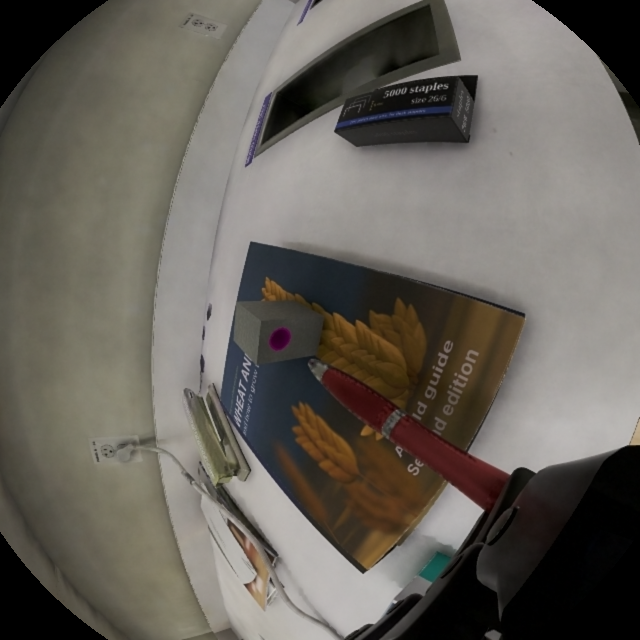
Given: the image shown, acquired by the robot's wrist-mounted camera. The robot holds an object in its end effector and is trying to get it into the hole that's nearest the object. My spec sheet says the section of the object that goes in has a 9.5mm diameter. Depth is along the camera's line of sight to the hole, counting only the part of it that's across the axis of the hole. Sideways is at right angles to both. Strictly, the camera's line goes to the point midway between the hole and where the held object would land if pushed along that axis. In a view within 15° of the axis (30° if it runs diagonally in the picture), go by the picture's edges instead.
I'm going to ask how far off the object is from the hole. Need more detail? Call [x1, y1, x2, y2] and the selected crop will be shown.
[260, 320, 390, 450]
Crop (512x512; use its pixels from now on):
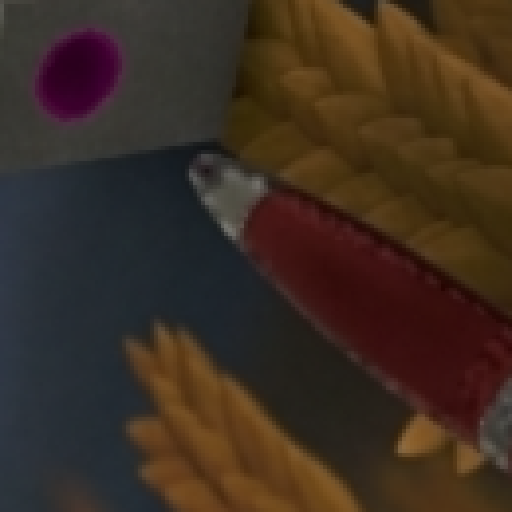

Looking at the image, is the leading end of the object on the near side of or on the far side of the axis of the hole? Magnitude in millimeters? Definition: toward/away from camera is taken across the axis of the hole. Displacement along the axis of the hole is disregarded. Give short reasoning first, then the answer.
Leading end at (201, 166), hole at (79, 75)
Gap along the axis ≈ 25.1 mm
Pushed straight in, it lands at (96, 86)
Its miss has a component of 20.3 px to the far side
Scale that way ≈ 5.43 px/mm
Offset = 20.3 / 5.43 = 3.7 mm
Answer: Far side, 3.7 mm

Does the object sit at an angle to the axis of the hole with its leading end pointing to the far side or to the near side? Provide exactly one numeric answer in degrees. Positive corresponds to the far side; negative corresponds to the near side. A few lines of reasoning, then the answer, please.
Leading end at (201, 166)
50 mm back along its center line: (498, 387)
If it were straight, that would be at (510, 392)
The difference has a component of 11.7 px to the near side
At about 3.72 px/mm, that's 11.7 / 3.72 = 3.1 mm
Its rear end leans asin(3.1 / 50) = 4° that way, so its leading end points to the far side
Answer: 4

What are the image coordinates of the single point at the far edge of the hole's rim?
(103, 94)

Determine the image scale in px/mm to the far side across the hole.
5.5

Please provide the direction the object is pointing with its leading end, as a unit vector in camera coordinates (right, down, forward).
[-0.58, -0.31, 0.75]

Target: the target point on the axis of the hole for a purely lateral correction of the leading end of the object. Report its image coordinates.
(183, 156)
